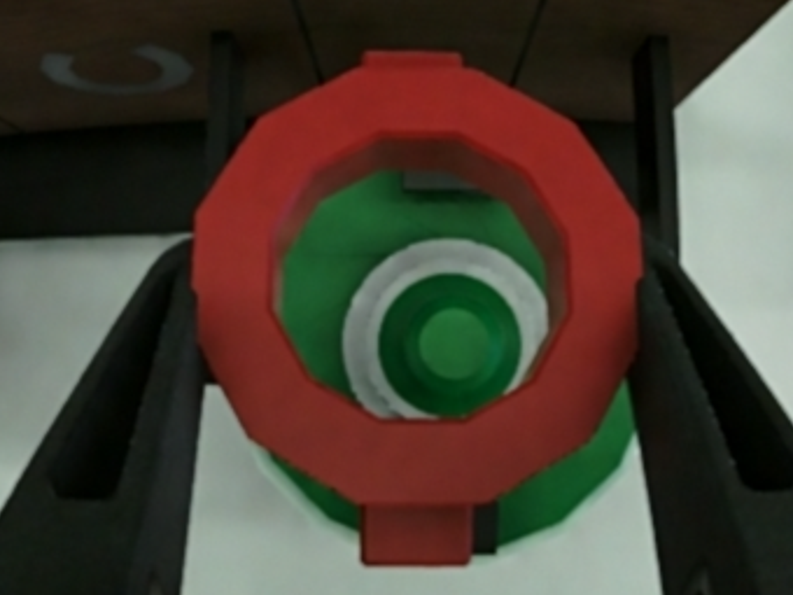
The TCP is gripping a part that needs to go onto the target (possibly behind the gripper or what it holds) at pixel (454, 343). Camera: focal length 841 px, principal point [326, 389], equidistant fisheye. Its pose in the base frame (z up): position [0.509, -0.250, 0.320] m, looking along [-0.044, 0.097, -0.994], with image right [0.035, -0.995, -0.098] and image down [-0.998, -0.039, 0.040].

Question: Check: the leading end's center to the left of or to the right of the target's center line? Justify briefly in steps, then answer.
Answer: Leading end at [415, 295], target at [454, 343]
Gap along the axis ≈ 42.0 mm
Pushed straight on, it lands at [413, 310]
Its miss has a component of 41.1 px to the left
Scale that way ≈ 5.0 px/mm
Offset = 41.1 / 5.0 = 8.2 mm
Answer: left
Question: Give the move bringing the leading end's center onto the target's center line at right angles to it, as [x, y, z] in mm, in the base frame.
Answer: [-6.3, -8.4, 0.0]
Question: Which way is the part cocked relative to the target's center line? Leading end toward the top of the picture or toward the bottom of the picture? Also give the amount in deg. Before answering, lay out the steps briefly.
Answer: Leading end at [415, 295]
10 mm back along its center line: [419, 277]
If it were straight, that would be at [415, 290]
The difference has a component of 12.6 px toward the top of the picture
At about 7.21 px/mm, that's 12.6 / 7.21 = 1.7 mm
Its rear end leans asin(1.7 / 10) = 10° that way, so its leading end points toward the bottom of the picture
Answer: down, 10°
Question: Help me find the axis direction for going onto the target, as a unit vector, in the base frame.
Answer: [0.00, 0.00, -1.00]
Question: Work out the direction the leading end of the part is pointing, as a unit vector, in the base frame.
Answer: [-0.18, 0.05, -0.98]
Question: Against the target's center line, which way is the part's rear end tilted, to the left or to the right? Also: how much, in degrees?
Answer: right, 3°
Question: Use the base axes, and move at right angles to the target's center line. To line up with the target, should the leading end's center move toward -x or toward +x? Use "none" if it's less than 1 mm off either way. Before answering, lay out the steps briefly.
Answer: Move to the right ≈ 8.2 mm, along [0.03, -1.00, 0.00]
Move toward the bottom of the picture ≈ 6.6 mm, along [-1.00, -0.03, 0.00]
x: 8.2 × 0.03 + 6.6 × -1.0 = -6.4 mm
Answer: -x
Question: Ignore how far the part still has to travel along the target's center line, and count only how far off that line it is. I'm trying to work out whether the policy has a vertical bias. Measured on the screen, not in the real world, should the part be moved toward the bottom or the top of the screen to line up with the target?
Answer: Bottom
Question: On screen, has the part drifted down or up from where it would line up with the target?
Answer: Up
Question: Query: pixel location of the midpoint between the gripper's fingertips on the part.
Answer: [415, 258]
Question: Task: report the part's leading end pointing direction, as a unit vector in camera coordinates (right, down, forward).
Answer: [0.04, 0.13, 0.99]
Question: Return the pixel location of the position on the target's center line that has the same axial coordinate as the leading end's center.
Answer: [469, 339]
